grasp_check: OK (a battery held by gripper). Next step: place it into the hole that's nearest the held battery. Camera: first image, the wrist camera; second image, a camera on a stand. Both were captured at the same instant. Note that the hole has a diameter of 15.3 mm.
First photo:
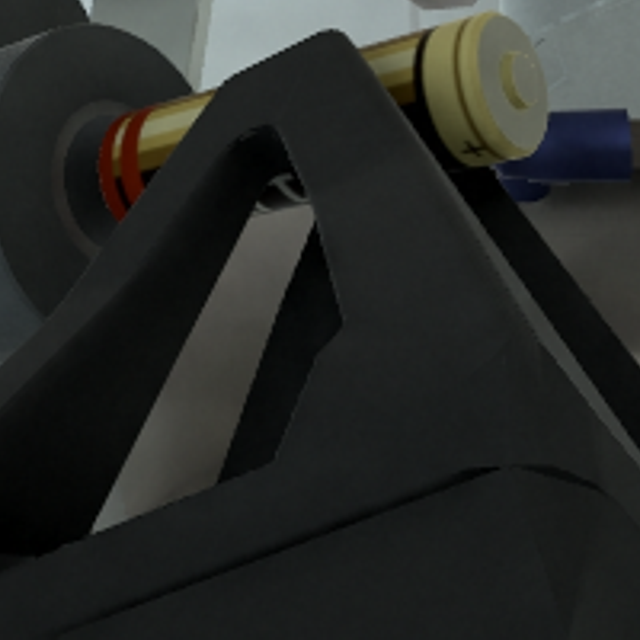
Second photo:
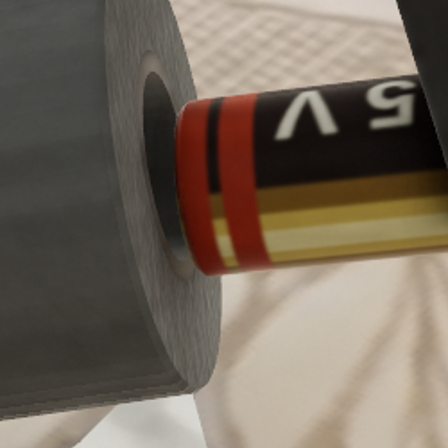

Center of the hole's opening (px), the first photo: (116, 183)
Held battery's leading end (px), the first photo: (138, 175)
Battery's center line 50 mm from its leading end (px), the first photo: (525, 79)
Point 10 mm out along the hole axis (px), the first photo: (180, 167)
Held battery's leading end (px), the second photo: (189, 189)
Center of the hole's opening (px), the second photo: (168, 166)
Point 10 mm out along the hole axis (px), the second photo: (289, 146)
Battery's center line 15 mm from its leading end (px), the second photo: (374, 169)
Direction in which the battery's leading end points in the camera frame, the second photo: [-0.97, 0.08, 0.22]
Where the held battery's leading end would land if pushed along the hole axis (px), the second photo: (172, 192)
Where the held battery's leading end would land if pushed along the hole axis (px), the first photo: (129, 178)
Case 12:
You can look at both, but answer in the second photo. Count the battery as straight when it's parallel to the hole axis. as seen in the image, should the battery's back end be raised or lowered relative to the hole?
it should be raised.
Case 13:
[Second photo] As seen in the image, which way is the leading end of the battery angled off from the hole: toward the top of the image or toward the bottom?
top
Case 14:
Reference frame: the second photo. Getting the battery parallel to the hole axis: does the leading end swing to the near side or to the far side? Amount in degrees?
Near side, 0.5°
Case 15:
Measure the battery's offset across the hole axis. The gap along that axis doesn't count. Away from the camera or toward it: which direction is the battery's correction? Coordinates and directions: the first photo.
Toward the camera.
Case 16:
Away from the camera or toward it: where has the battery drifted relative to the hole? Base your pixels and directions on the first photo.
Away from it
